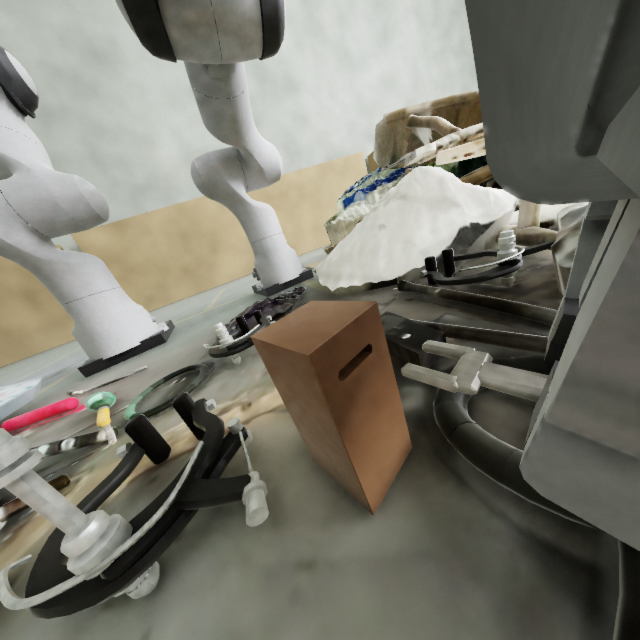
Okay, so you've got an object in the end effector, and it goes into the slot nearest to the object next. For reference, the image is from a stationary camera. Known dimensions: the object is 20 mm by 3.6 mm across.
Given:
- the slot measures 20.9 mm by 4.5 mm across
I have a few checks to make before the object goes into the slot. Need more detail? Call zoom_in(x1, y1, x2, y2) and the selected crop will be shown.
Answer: zoom_in(290, 210, 610, 530)
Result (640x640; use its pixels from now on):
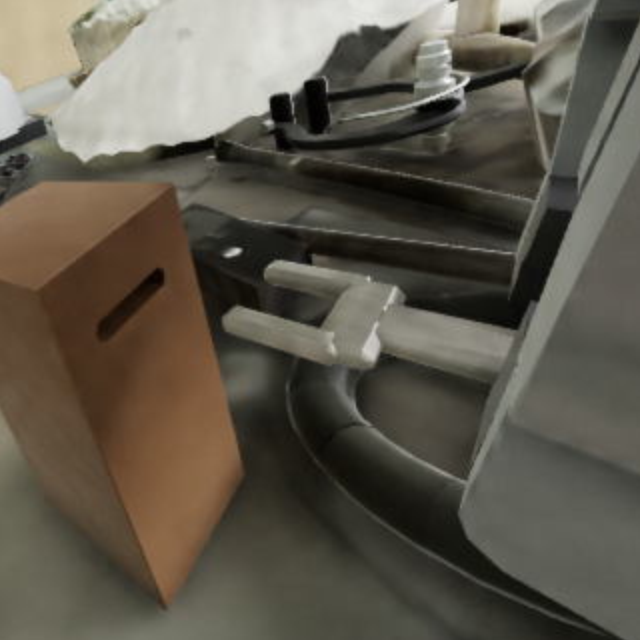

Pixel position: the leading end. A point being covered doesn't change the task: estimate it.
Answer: (247, 292)

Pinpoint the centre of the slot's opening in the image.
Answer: (133, 302)

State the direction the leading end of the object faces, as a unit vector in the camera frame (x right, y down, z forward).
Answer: [-0.66, -0.12, 0.74]

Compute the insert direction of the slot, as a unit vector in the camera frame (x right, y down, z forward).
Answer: [-0.65, -0.07, 0.76]

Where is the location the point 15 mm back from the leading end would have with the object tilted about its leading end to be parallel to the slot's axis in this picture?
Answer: (351, 313)

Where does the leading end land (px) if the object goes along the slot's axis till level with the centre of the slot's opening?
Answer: (160, 274)

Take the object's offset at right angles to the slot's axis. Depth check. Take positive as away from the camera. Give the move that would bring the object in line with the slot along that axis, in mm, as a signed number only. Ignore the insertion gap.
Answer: -6.6

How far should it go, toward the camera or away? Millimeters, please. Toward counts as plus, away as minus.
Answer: +6.6 mm

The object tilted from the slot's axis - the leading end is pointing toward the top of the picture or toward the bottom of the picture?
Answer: Up

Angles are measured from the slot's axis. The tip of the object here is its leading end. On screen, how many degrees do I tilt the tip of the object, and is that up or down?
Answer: 2°, down
